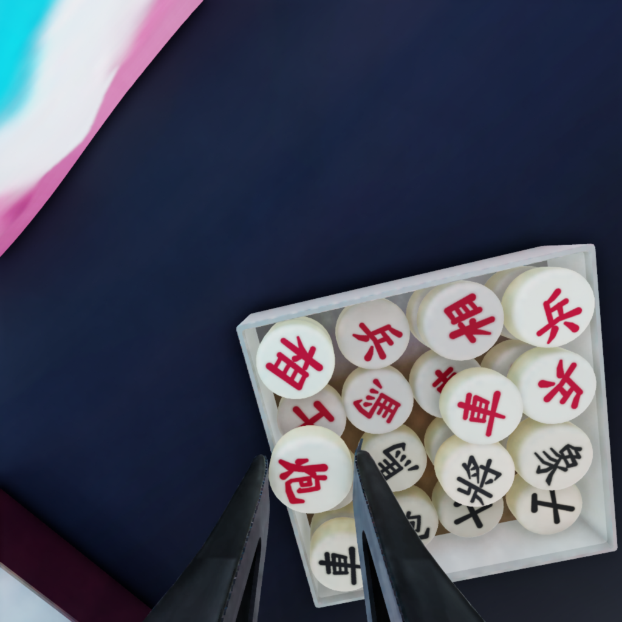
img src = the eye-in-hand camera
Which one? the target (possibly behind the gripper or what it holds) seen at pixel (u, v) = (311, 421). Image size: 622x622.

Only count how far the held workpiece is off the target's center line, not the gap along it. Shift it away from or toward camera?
Toward
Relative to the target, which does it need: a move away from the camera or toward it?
toward
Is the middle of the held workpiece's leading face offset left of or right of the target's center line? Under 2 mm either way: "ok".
ok
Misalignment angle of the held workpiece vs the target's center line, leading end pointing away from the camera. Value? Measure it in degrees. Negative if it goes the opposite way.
1
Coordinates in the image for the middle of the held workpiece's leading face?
(311, 459)
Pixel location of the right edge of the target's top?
(346, 421)
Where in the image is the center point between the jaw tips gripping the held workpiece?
(311, 465)
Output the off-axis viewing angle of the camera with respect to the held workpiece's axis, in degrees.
35 degrees
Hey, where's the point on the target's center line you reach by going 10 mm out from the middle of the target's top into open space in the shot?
(311, 436)
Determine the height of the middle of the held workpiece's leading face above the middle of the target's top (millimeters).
14 mm
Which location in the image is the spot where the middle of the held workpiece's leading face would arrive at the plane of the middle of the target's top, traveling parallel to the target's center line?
(311, 436)
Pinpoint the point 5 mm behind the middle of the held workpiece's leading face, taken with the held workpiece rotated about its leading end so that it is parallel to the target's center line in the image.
(311, 469)
